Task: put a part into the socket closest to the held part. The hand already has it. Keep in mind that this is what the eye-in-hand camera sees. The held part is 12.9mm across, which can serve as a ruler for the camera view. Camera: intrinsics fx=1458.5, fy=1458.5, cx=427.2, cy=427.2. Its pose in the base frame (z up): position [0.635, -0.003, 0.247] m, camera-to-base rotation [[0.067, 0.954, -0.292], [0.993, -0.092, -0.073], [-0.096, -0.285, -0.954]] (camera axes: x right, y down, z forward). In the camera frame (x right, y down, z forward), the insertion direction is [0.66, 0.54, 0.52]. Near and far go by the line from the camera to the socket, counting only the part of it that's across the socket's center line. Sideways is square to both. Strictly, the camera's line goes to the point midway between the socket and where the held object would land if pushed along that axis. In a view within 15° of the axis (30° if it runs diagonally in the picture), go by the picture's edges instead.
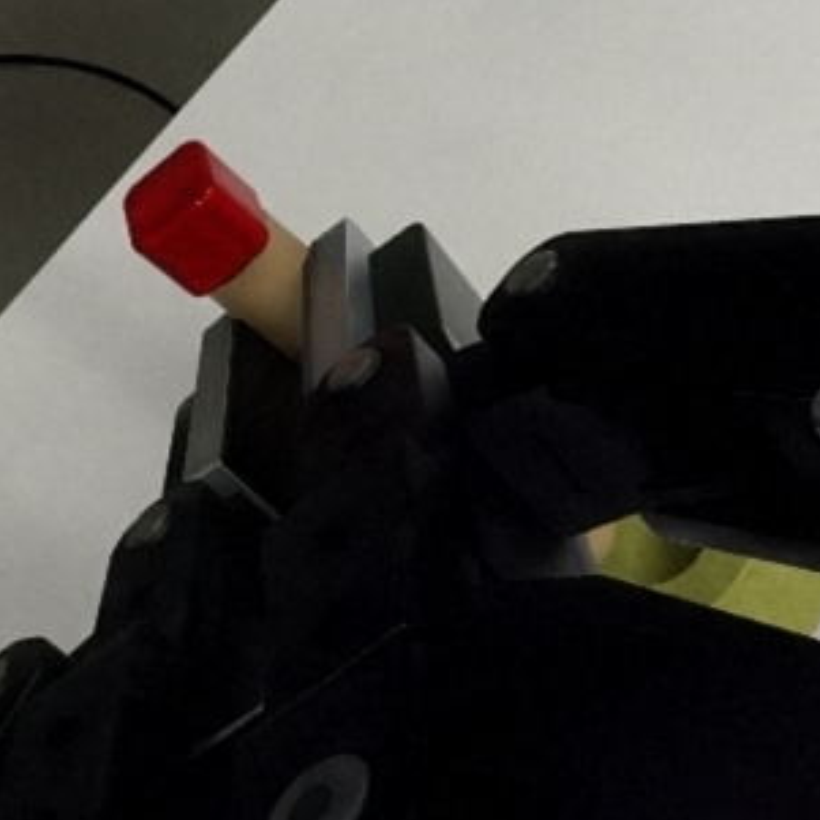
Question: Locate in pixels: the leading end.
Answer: (574, 536)
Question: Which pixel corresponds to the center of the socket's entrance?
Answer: (666, 537)
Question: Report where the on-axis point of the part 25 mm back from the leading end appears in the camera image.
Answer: (478, 456)
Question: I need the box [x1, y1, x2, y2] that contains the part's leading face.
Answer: [534, 495, 614, 579]
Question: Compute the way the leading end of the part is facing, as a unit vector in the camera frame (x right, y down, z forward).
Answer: [0.56, 0.47, 0.68]
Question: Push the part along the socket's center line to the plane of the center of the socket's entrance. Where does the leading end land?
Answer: (646, 596)
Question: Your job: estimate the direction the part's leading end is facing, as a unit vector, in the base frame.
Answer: [0.28, 0.47, -0.84]
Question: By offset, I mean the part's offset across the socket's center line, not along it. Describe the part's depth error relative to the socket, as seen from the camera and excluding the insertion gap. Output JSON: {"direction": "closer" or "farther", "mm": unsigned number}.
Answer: {"direction": "closer", "mm": 5.1}
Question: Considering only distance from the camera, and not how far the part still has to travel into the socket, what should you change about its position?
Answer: Move it farther from the camera
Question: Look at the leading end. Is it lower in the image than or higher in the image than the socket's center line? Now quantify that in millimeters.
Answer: 8.6 mm lower
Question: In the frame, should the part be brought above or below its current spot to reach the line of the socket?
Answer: Above
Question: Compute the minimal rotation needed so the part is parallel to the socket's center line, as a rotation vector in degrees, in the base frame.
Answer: [8, -8, -2]
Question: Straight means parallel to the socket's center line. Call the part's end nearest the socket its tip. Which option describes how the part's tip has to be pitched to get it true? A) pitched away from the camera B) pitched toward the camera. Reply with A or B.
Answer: B
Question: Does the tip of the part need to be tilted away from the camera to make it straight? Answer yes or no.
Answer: no
